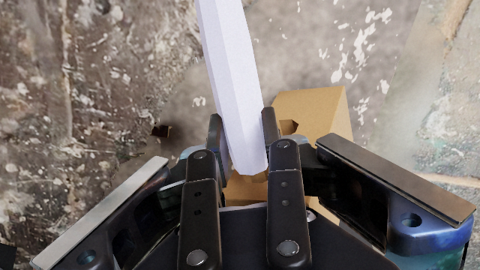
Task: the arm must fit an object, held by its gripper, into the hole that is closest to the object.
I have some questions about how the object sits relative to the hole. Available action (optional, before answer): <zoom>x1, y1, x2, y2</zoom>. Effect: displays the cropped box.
<zoom>150, 0, 380, 230</zoom>
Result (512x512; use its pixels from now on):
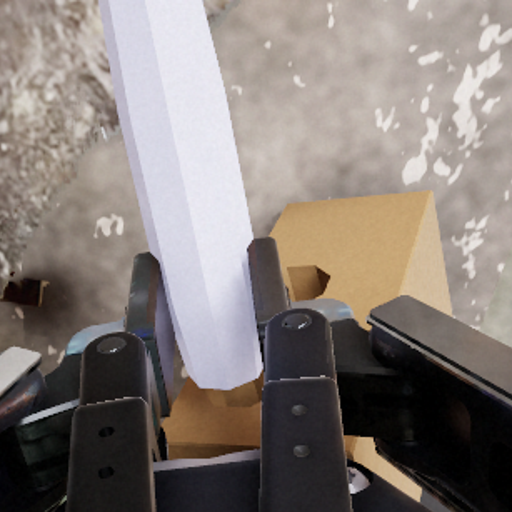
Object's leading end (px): [227, 366]
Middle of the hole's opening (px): [246, 377]
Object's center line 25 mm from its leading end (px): [208, 278]
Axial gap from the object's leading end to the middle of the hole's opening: 11 mm
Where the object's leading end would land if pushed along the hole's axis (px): [239, 401]
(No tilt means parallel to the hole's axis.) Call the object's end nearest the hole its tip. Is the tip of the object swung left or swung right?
It's swung left.
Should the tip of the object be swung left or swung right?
It should be swung right.
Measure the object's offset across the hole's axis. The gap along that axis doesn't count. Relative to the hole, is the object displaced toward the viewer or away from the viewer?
Toward the viewer
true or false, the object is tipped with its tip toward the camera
true
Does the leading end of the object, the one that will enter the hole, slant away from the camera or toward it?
toward
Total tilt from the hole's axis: 6.2°
